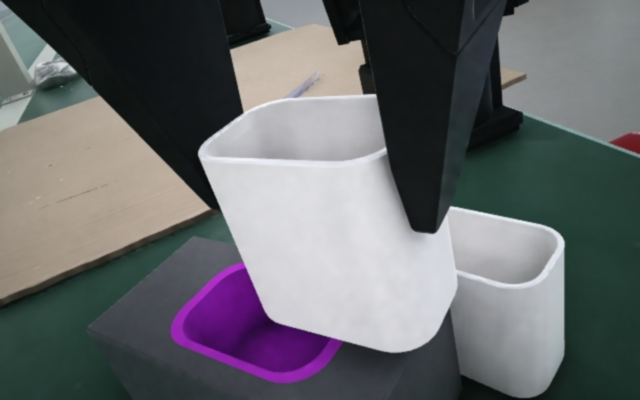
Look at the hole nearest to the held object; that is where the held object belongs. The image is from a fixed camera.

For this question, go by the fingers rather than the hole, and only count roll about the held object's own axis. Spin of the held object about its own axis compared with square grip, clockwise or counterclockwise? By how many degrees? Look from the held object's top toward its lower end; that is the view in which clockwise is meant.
clockwise, 1°

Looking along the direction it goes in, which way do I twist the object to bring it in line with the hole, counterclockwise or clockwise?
Twist it 2° clockwise.

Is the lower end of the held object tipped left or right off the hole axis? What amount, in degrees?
right, 1°

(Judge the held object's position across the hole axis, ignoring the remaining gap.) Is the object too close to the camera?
Yes.

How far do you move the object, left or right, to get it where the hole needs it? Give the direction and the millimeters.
23 mm left

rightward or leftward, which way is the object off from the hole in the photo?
rightward
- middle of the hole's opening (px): [264, 312]
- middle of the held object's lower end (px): [357, 294]
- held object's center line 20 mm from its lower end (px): [335, 222]
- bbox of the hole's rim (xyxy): [183, 267, 350, 372]

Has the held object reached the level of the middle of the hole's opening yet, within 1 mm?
no
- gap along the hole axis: 15 mm
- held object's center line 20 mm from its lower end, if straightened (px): [337, 222]
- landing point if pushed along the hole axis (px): [369, 339]
